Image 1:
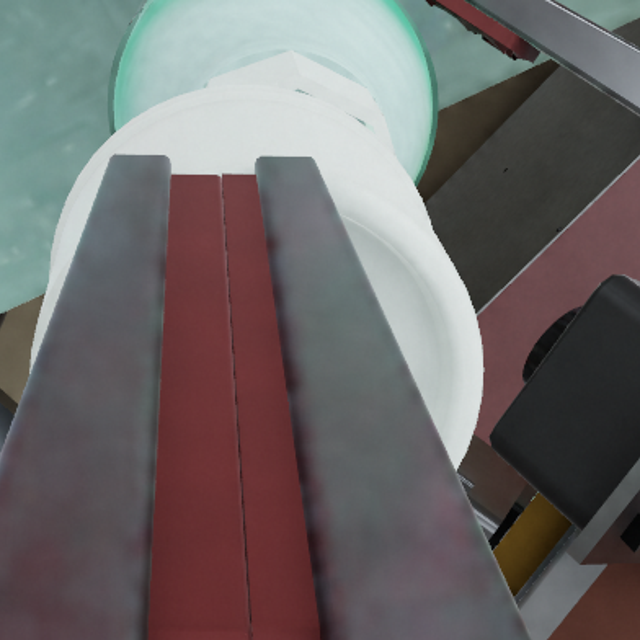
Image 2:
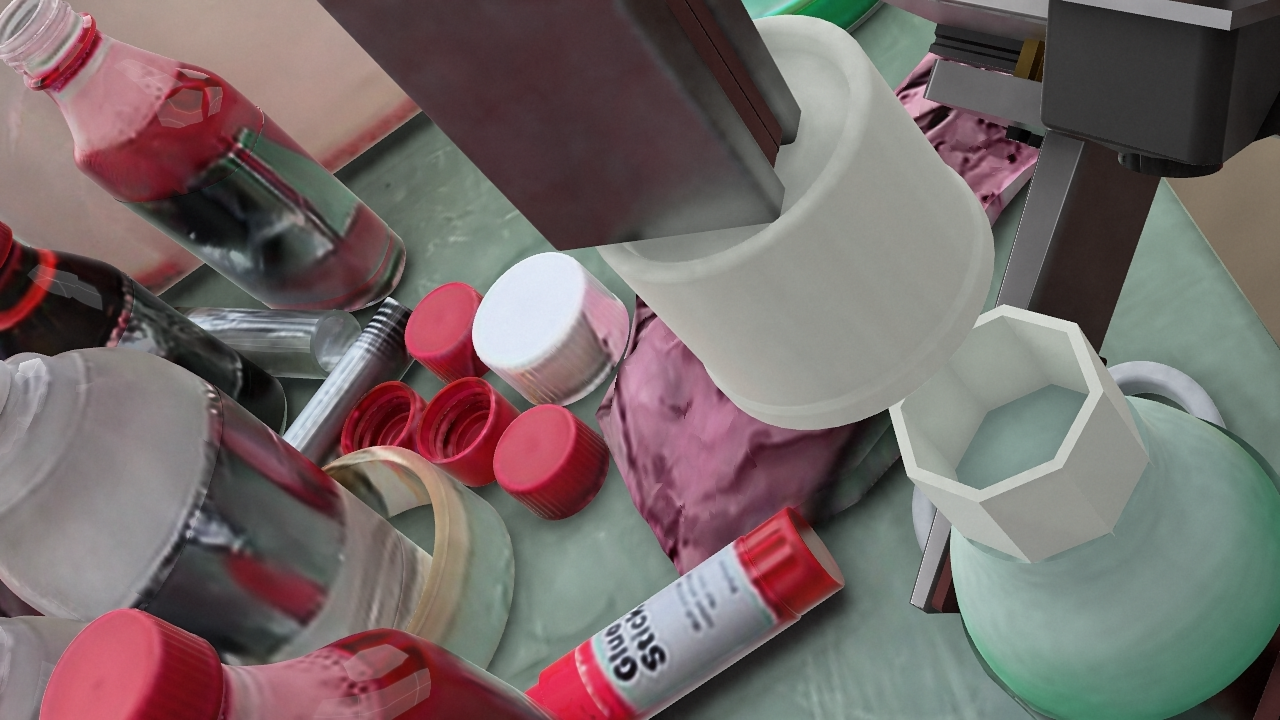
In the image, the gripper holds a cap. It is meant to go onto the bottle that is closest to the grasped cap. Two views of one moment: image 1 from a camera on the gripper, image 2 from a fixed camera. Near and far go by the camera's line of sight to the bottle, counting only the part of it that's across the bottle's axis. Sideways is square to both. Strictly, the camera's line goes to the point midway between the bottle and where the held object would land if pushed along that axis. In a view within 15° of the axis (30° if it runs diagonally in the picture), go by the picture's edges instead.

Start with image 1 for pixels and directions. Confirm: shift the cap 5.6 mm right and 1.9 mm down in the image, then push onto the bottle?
Yes. It's already straight, so go ahead.
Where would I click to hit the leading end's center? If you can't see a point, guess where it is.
x=243, y=272
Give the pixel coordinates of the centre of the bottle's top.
x=290, y=196
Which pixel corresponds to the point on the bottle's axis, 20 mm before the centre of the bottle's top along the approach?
x=301, y=251
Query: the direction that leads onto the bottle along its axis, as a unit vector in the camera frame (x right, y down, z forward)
[-0.04, -0.40, 0.92]
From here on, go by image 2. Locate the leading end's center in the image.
x=850, y=298
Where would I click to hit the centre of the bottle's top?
x=991, y=400
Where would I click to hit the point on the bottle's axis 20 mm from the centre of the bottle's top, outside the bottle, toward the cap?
x=920, y=310
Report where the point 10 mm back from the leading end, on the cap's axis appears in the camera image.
x=803, y=242
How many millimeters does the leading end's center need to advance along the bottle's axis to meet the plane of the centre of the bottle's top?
31.8 mm
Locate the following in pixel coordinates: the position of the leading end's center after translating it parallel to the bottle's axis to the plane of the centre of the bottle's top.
x=972, y=444
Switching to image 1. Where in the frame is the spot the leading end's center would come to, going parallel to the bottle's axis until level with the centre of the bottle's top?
x=238, y=179
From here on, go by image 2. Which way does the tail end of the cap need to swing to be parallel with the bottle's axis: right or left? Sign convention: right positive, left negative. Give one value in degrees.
0
